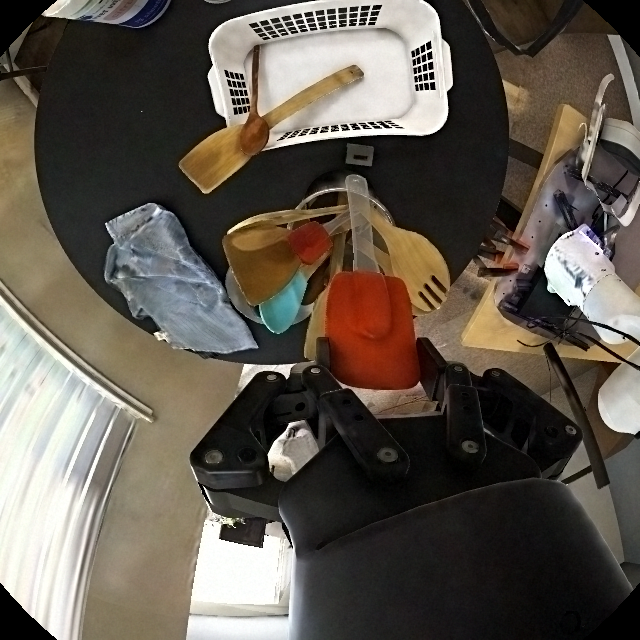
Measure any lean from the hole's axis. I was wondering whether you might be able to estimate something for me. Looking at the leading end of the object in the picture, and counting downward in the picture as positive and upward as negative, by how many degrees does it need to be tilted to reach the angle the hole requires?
+11.8°
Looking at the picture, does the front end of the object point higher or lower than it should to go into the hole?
higher
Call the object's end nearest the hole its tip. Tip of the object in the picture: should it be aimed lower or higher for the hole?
lower
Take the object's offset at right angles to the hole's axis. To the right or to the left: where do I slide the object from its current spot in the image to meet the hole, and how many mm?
To the right, 16 mm
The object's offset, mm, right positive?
-16 mm
